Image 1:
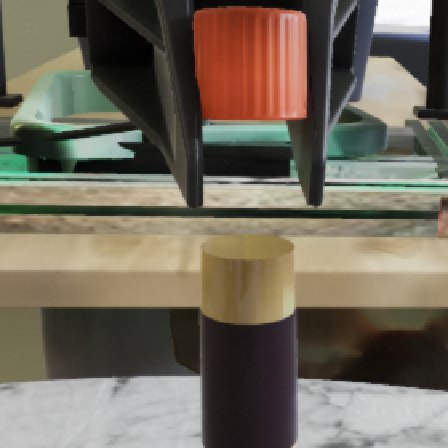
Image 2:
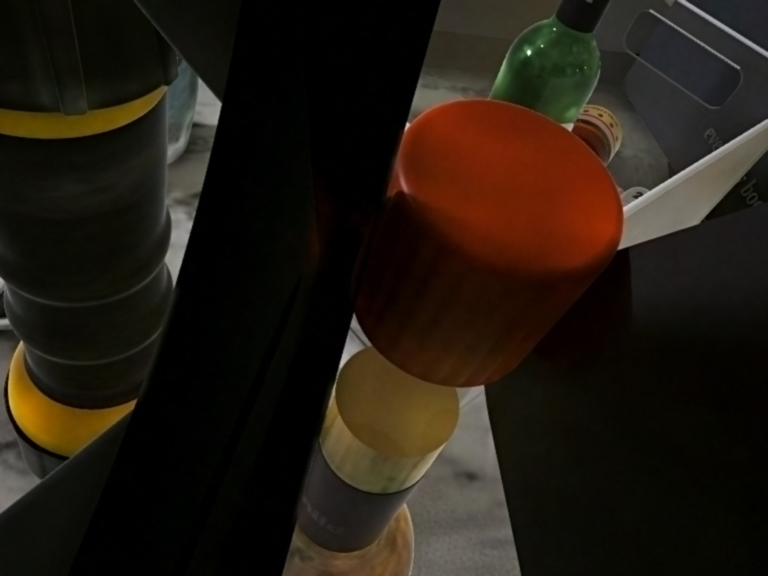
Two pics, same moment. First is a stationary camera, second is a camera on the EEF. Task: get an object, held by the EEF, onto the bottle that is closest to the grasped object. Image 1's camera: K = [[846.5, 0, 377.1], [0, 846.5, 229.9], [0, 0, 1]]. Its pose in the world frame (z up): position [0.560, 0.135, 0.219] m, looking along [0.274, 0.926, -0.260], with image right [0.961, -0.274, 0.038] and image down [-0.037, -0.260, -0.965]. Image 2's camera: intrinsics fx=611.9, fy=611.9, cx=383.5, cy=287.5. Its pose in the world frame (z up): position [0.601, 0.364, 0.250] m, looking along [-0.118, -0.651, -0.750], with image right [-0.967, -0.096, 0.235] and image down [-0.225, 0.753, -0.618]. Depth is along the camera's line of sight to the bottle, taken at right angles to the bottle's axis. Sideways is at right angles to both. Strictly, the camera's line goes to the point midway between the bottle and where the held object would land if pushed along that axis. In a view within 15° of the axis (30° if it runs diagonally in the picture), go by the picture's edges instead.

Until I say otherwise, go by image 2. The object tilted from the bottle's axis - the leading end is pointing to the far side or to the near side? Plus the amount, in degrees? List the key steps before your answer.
Leading end at (444, 299)
20 mm back along its center line: (509, 190)
If it were straight, that would be at (507, 177)
The difference has a component of 10.1 px to the near side
At about 6.08 px/mm, that's 10.1 / 6.08 = 1.7 mm
Its upper end leans asin(1.7 / 20) = 5° that way, so its leading end points to the far side
Final answer: Far side, 5 deg
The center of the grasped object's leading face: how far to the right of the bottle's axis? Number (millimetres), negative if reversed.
-0.5
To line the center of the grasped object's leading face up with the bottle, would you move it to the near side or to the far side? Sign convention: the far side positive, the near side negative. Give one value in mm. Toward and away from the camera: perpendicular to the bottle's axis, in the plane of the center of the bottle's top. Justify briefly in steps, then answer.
Image 2: leading end at (444, 299), bottle at (398, 396)
Image 1: leading end at (252, 117), bottle at (247, 245)
Let g be the gap along the axis, d the offset away from image 2's camera, and s the offset to the right in image 2
s ≈ -0.5 mm
In image 2 it looks 13.0 mm out along the axis: 0.54 g + 0.84 d = 13.0
In image 1 it looks 27.2 mm out along the axis: 0.96 g - 0.27 d + 0.06 s = 27.2
Solving: g = 27.7 mm, d = -2.3 mm
Final answer: +2.3
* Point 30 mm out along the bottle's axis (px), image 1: (247, 108)
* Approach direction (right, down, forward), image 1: [-0.04, 0.96, 0.26]
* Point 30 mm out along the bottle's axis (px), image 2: (460, 278)
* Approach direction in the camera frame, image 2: [-0.24, 0.62, 0.75]
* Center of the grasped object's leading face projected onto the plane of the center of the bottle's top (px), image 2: (389, 406)
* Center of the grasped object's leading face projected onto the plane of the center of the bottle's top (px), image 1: (252, 242)
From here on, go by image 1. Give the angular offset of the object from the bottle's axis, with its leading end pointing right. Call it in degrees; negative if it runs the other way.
+1
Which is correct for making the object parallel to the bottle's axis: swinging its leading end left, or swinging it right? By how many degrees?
Left, 1 deg
